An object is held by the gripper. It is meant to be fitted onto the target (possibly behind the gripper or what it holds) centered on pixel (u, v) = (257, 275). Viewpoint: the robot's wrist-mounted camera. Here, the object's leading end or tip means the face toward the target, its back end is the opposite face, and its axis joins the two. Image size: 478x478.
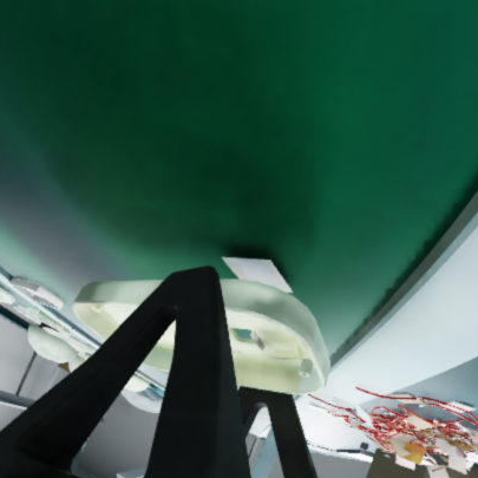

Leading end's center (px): x=194, y=322
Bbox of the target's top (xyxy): [220, 257, 292, 292]
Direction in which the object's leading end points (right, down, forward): [0.33, -0.83, 0.46]
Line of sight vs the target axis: 64.0°
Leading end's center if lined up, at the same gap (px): x=231, y=339
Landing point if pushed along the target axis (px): x=222, y=258

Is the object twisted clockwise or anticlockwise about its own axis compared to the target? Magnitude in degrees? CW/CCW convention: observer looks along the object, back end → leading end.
1.8° clockwise

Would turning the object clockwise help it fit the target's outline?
No.

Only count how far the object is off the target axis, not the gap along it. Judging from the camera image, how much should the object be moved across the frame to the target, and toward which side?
15.1 mm toward the right

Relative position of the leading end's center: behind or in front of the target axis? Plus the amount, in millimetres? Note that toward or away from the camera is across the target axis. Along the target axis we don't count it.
1.5 mm in front

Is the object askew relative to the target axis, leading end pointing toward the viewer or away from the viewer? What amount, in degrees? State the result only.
8.7° away

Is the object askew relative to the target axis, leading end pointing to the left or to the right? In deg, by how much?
0.7° left
